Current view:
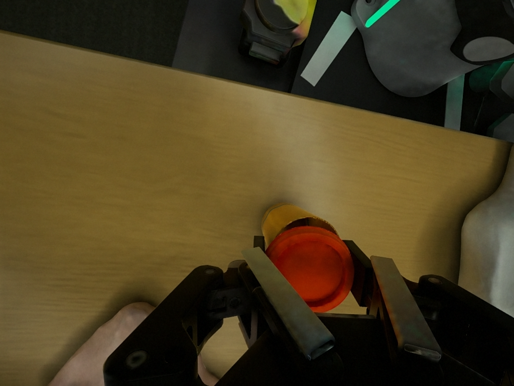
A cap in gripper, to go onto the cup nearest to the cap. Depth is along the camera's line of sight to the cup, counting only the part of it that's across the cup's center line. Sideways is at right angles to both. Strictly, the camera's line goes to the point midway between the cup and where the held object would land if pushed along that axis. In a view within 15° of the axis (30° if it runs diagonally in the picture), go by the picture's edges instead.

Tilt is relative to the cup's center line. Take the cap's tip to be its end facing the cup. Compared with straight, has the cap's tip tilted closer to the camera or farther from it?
Farther from the camera.

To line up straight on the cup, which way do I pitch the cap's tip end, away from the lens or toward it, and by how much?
Toward the lens, 6°

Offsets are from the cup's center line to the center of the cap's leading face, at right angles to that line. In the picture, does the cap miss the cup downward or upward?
It misses downward in the picture.

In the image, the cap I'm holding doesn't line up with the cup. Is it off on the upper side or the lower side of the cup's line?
lower

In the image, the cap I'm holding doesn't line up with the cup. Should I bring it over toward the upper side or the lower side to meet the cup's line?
upper

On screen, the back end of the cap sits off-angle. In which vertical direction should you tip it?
Up
